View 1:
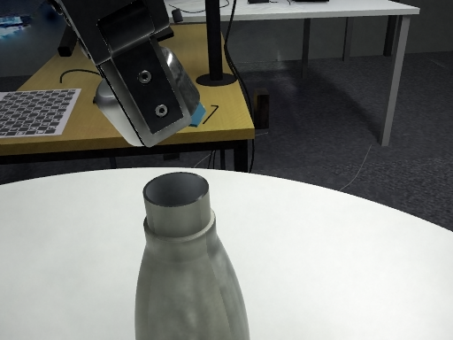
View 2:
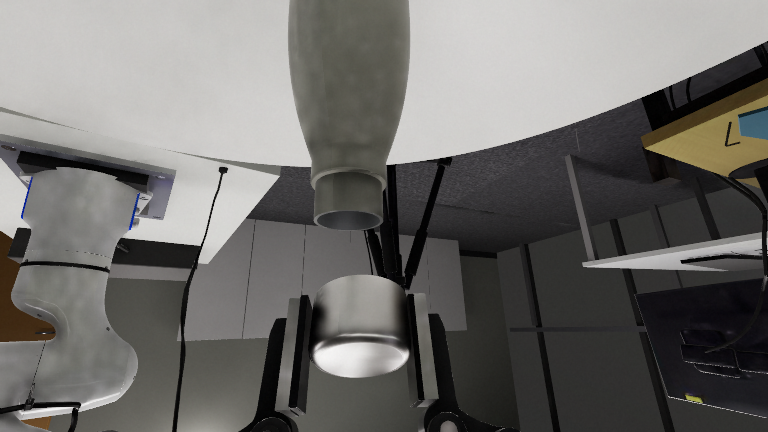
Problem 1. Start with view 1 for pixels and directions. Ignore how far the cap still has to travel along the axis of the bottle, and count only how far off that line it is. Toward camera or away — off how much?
5.3 mm away from the camera.
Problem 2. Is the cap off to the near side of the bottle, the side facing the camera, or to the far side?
far
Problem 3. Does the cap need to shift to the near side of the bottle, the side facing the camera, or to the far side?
near
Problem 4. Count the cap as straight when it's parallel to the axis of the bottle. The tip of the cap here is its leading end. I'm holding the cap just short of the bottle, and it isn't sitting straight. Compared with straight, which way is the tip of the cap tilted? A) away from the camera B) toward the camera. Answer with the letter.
A
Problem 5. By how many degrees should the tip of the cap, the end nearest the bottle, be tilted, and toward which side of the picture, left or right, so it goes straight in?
26° to the left
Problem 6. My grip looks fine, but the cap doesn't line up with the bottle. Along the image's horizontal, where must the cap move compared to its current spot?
To the right of it.
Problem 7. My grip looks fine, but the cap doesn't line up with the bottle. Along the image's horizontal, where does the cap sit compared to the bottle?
To the left of it.
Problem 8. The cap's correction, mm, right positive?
1.9 mm
